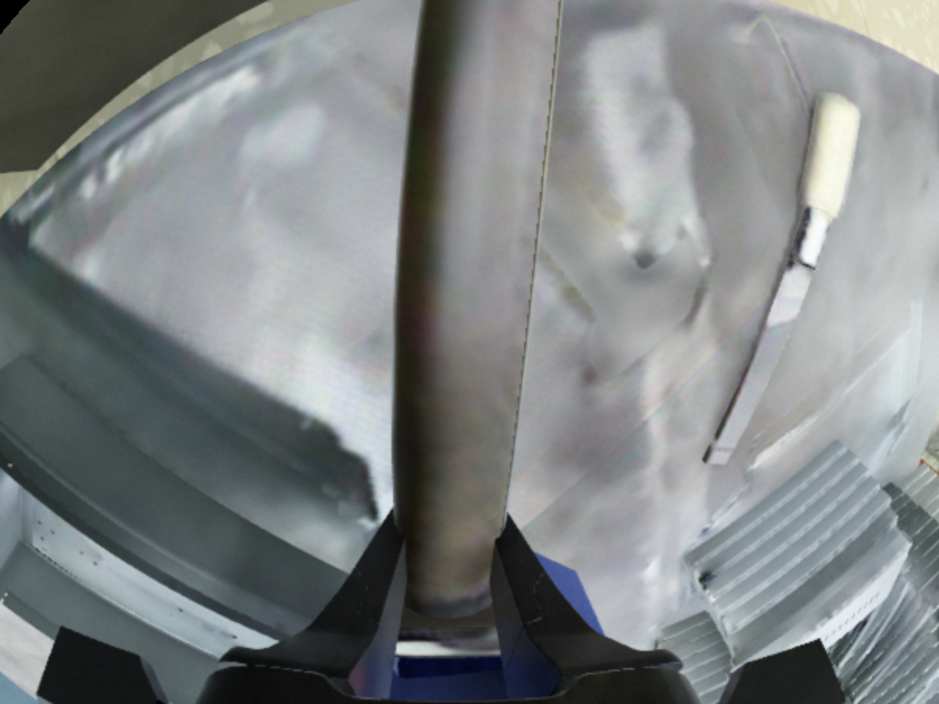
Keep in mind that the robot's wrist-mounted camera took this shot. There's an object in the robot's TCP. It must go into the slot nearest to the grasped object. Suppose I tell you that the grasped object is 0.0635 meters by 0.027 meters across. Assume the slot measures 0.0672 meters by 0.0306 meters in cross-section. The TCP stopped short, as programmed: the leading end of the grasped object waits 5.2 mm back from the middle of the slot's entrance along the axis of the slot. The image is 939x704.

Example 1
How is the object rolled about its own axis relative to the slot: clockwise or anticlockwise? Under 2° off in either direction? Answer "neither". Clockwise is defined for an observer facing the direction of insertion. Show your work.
Across its leading end, its midline runs from [386, 631] to [534, 629]
Matched to the slot, that would run from [386, 637] to [533, 623]
So it's rolled about 6° clockwise
Final answer: clockwise
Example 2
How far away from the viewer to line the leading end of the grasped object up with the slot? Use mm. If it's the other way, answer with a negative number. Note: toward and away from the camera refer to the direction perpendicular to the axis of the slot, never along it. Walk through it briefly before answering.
Leading end at [461, 632], slot at [474, 640]
Gap along the axis ≈ 5.2 mm
Pushed straight in, it lands at [460, 638]
Its miss has a component of 0.6 px away from the viewer
Scale that way ≈ 1.98 px/mm
Offset = 0.6 / 1.98 = 0.3 mm
Final answer: -0.3
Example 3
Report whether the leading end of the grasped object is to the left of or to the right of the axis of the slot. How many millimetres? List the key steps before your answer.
Leading end at [461, 632], slot at [474, 640]
Gap along the axis ≈ 5.2 mm
Pushed straight in, it lands at [460, 638]
Its miss has a component of 14.1 px to the left
Scale that way ≈ 2.45 px/mm
Offset = 14.1 / 2.45 = 5.8 mm
Final answer: 5.8 mm left
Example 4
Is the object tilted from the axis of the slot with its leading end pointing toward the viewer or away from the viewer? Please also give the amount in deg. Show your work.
If it were straight, the object would be seen about 34° from end-on
It's seen about 29° from end-on
Its back end leans 34 - 29 = 5° toward the viewer, so its leading end points away from the viewer
Final answer: 5° away
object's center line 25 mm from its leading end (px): [462, 599]
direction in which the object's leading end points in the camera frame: [-0.07, 0.83, 0.55]
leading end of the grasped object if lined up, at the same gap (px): [475, 633]
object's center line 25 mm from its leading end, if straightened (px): [463, 594]
